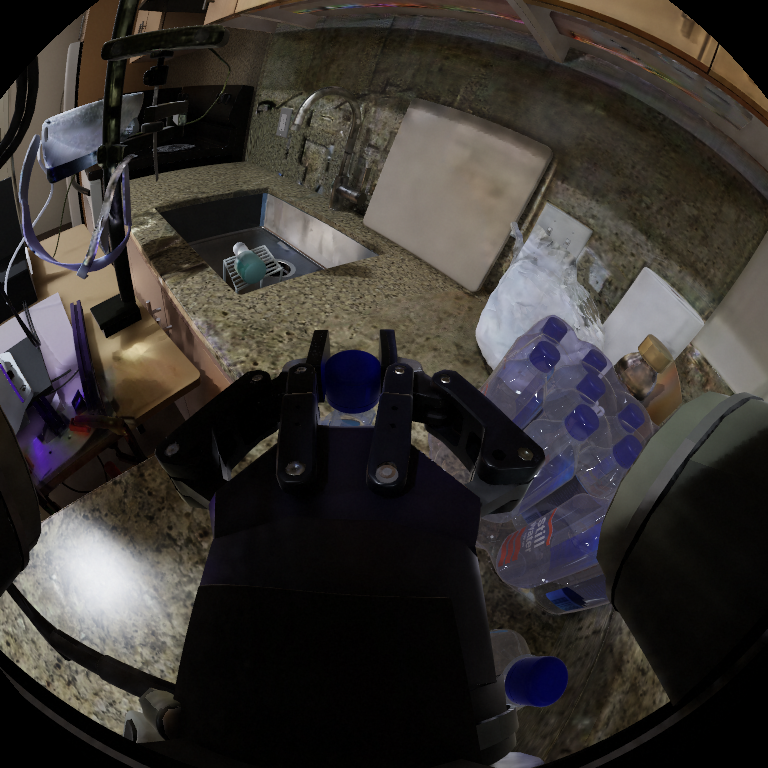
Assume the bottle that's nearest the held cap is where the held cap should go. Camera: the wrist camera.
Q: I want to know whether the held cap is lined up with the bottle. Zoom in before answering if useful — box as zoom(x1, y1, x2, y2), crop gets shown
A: zoom(280, 340, 390, 450)
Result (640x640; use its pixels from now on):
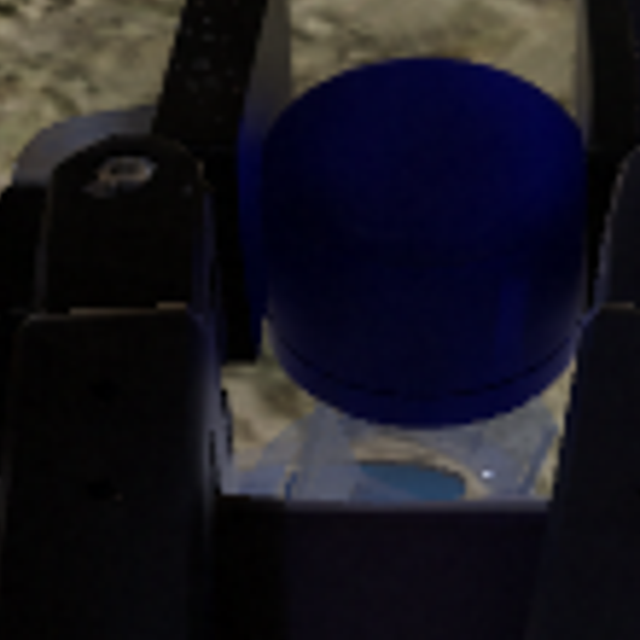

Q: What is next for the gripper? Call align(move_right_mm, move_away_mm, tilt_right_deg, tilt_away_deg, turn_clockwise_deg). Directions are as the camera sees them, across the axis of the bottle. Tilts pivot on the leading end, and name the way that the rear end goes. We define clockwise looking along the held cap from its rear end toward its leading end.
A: align(4.3, -0.8, 14, -4, 0)

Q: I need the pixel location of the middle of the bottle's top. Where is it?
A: (438, 416)

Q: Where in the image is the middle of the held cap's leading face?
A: (425, 316)

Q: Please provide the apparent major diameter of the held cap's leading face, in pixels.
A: 318

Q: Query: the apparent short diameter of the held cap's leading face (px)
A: 216

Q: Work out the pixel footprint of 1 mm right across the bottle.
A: 10.4

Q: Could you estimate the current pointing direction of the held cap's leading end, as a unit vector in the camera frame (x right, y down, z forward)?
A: [-0.06, 0.76, 0.65]

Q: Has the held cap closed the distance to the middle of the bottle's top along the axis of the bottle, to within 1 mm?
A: no

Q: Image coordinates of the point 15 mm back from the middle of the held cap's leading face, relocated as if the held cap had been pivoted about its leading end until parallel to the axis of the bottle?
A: (462, 207)

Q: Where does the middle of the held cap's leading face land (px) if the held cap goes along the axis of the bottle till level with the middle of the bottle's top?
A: (398, 396)
